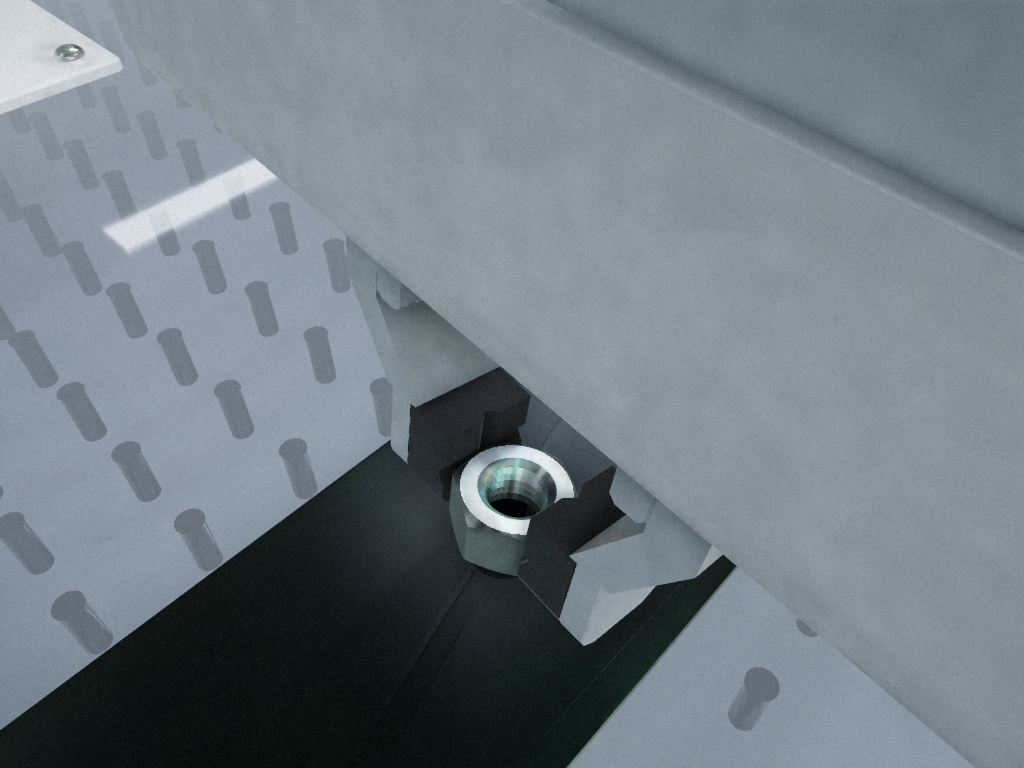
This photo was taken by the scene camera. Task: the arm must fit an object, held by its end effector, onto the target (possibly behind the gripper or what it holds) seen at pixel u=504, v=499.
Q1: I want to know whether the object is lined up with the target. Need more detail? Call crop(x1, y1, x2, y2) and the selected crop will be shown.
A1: crop(400, 420, 600, 620)
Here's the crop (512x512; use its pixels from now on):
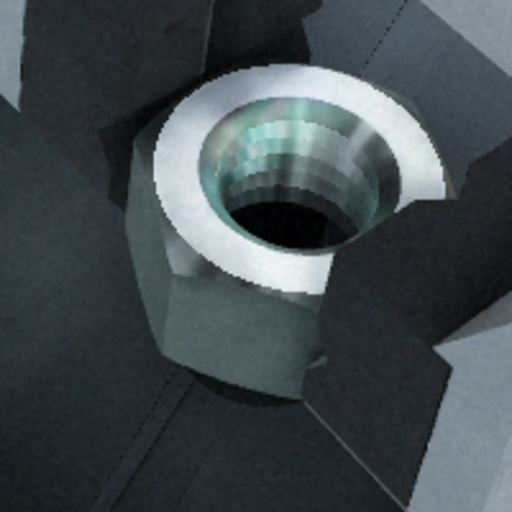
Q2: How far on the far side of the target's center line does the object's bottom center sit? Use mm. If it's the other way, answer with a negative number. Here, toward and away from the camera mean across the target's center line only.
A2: -7.2
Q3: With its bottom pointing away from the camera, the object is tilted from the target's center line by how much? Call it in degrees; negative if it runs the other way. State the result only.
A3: -5
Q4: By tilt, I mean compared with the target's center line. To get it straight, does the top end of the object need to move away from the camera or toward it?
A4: Toward
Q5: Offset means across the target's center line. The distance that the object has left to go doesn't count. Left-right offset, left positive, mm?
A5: -0.8 mm
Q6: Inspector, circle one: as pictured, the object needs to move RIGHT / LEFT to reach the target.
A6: Left
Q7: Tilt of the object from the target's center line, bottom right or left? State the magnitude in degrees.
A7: Left, 6°
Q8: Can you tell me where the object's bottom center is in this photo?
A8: (280, 272)
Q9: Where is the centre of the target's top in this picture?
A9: (268, 204)
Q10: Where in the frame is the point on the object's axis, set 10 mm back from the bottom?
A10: (299, 175)
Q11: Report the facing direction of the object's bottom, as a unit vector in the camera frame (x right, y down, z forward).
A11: [-0.12, 0.73, 0.67]
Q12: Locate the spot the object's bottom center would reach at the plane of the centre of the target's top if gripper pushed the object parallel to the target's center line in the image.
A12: (279, 294)
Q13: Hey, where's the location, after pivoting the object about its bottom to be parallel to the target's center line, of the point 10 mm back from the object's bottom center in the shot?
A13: (281, 185)
